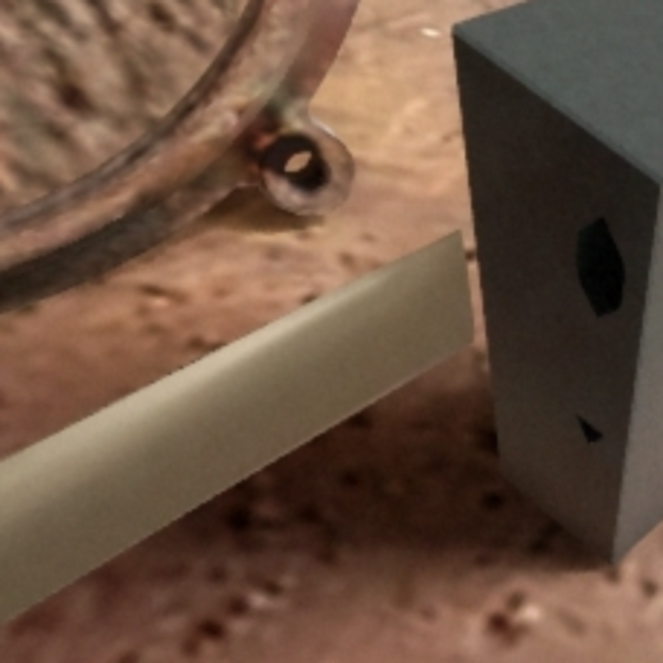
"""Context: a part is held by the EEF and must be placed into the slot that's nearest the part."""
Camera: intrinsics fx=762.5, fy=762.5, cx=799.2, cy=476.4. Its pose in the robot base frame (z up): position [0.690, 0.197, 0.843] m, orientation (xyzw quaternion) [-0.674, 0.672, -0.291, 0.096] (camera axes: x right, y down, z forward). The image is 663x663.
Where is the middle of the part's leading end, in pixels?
(468, 289)

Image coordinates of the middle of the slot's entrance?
(599, 270)

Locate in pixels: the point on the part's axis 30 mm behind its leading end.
(69, 505)

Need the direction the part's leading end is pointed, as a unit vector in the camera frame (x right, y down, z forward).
[0.58, -0.59, 0.57]

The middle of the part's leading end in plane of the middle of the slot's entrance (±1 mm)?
No

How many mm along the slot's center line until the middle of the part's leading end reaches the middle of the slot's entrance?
15 mm

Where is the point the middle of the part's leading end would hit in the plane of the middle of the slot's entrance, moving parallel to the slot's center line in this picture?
(594, 219)

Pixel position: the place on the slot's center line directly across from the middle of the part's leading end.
(482, 342)

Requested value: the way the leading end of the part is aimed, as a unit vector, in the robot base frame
[0.75, -0.66, 0.00]

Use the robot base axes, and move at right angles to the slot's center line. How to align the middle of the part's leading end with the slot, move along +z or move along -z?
-z

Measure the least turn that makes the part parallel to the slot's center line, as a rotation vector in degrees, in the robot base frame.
[0, 0, 1]

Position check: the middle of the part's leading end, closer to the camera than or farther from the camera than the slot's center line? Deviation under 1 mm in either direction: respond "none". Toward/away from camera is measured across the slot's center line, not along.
Closer

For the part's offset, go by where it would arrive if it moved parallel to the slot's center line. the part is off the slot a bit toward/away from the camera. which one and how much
toward, 4 mm

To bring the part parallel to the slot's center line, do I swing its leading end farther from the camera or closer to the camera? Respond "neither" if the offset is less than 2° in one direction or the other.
neither
